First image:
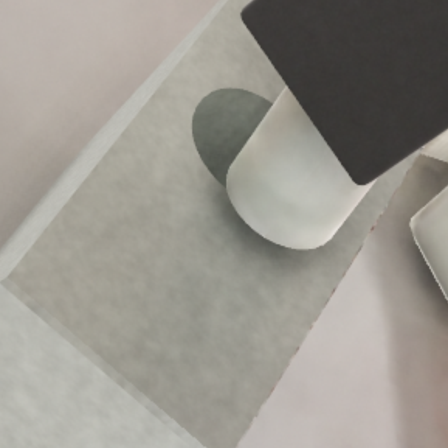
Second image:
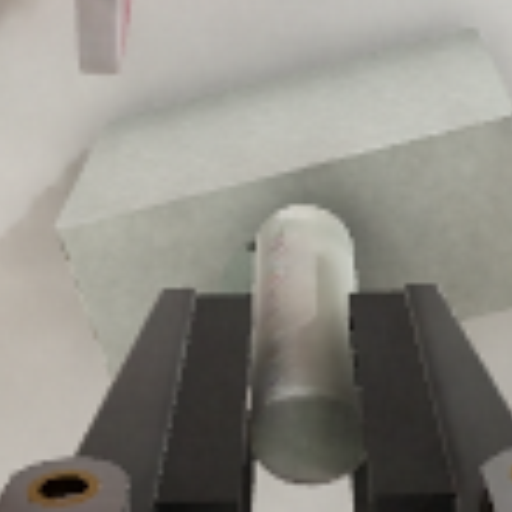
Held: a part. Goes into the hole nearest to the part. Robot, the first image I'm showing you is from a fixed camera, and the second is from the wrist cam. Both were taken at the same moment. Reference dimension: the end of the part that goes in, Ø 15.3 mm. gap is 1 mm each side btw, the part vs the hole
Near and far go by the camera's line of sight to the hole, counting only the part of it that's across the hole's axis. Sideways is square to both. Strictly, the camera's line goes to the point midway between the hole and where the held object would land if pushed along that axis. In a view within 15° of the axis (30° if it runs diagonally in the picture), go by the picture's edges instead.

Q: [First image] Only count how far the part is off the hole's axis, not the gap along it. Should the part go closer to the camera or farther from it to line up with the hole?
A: Farther

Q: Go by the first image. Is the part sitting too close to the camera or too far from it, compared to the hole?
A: Too close

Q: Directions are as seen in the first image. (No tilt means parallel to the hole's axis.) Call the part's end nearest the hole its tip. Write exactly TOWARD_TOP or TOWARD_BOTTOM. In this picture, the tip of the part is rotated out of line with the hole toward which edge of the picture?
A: TOWARD_BOTTOM

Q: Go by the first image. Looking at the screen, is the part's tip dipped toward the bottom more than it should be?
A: Yes

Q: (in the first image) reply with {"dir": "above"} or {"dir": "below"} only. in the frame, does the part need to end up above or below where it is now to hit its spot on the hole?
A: {"dir": "above"}

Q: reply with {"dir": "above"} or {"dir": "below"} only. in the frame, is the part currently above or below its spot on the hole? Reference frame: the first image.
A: {"dir": "below"}

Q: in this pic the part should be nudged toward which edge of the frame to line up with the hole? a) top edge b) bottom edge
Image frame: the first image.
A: a
